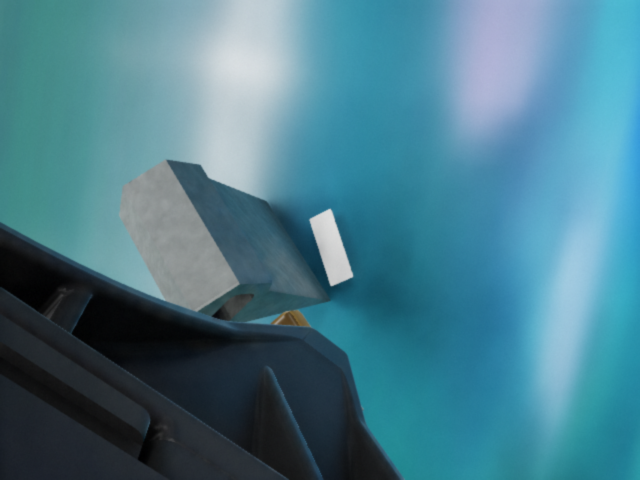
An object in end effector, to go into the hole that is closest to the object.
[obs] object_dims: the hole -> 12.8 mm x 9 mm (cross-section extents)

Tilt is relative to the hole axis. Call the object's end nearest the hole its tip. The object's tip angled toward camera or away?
toward
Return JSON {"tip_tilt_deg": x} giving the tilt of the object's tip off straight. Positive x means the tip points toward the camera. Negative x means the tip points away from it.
{"tip_tilt_deg": 4}
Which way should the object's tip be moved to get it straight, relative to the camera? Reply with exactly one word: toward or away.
away
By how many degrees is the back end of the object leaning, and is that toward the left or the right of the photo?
2°, toward the right.
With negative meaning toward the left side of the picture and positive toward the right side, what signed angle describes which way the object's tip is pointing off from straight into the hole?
-2°
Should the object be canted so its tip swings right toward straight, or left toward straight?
Right
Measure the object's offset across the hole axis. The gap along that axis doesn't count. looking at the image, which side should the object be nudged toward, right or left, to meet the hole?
left
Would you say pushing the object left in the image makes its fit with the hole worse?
No
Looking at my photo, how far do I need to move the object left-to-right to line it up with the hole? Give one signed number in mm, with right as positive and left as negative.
-9 mm
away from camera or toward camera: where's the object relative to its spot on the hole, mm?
toward camera, 3 mm
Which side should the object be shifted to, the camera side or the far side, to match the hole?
The far side, 3 mm.
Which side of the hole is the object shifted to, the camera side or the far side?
The camera side, 3 mm.
